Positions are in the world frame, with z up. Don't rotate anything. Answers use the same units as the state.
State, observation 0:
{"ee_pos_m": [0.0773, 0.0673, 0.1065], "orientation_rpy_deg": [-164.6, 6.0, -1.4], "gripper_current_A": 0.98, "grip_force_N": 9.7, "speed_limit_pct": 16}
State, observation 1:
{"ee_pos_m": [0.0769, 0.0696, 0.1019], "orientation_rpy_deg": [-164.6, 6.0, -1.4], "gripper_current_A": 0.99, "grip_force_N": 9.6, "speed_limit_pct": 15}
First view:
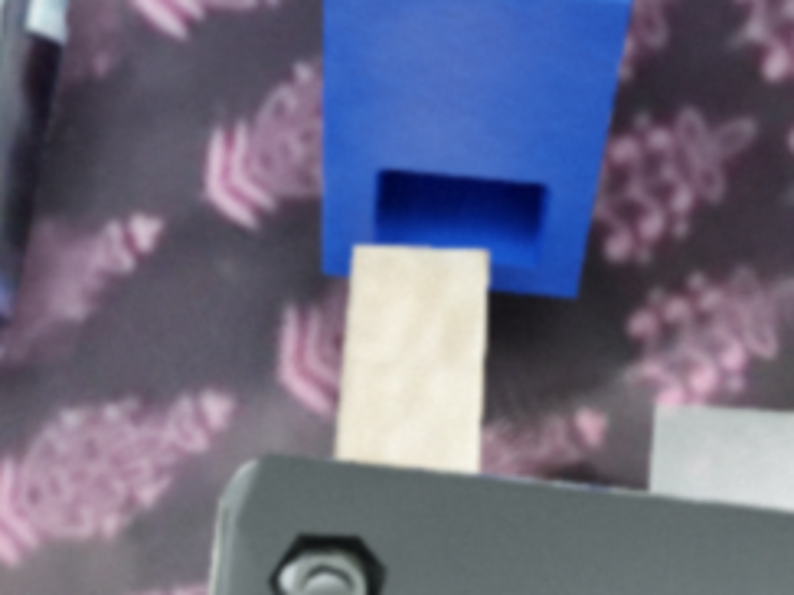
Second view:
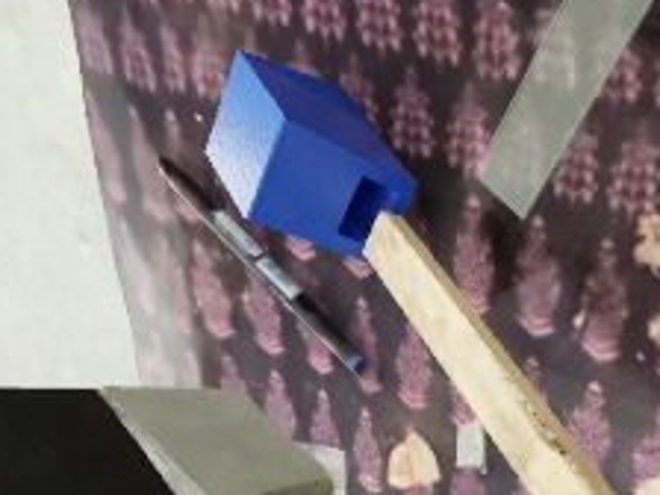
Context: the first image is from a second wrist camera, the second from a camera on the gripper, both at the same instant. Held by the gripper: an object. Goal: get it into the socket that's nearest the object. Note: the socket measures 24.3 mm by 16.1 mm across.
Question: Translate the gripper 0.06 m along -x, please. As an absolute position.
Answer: [0.0169, 0.0696, 0.1019]
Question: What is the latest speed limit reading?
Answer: 15%
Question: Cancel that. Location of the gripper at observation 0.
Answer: [0.0773, 0.0673, 0.1065]
